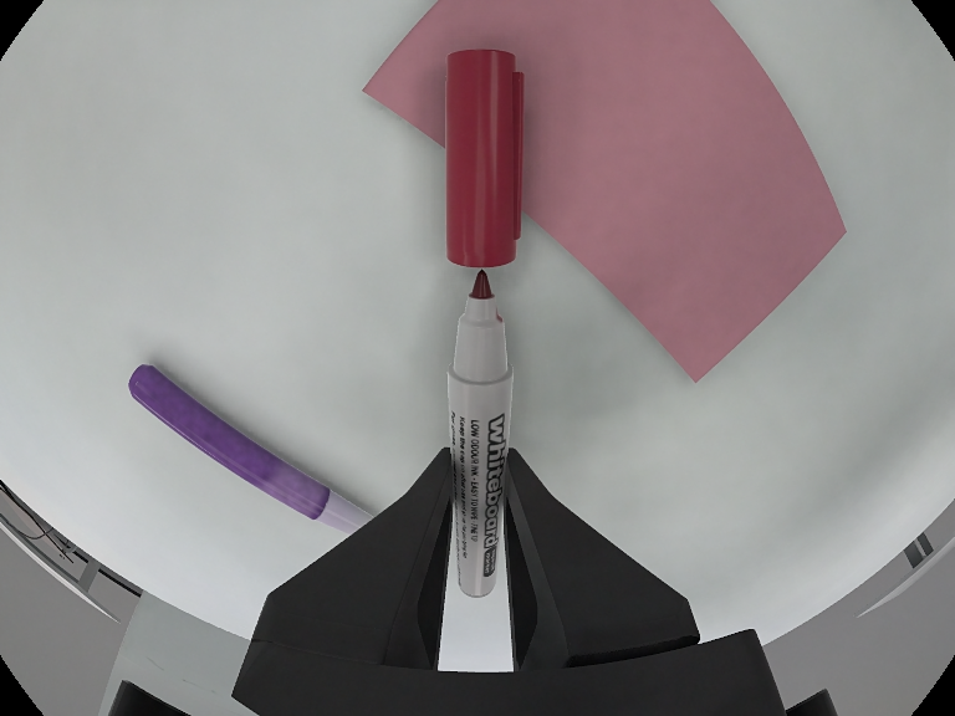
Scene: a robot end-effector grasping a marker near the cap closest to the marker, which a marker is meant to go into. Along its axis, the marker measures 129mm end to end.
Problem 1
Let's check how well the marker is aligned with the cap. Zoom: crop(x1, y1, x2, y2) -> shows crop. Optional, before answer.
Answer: crop(400, 220, 560, 380)
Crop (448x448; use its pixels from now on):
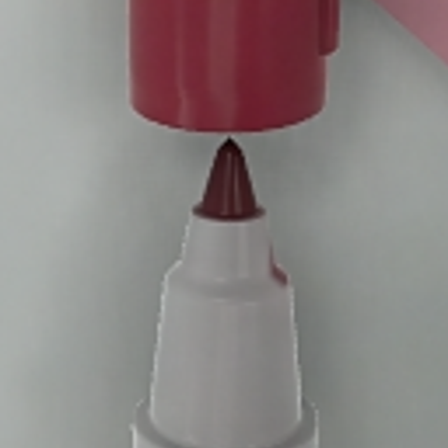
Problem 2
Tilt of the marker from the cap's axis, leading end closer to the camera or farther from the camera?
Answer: farther
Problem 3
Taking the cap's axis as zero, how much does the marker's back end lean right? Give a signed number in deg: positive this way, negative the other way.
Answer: -1
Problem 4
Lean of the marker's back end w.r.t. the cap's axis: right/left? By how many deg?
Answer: 1° left
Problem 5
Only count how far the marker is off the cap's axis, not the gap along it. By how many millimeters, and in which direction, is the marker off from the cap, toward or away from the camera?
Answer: 1.5 mm toward the camera
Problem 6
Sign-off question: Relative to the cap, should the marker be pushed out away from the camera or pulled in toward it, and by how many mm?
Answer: Out away from the camera, 1.5 mm
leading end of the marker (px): (229, 136)
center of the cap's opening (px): (228, 100)
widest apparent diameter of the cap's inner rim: 173 px
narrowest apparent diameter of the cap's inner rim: 55 px
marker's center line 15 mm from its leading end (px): (227, 309)
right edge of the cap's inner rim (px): (315, 101)
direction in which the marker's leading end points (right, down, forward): [0.01, -0.89, -0.46]
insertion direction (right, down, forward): [0.00, -0.83, -0.56]
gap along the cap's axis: 0.0025 m
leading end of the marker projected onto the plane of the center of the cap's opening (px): (230, 106)
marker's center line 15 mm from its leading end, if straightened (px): (229, 300)
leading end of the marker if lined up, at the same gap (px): (228, 129)
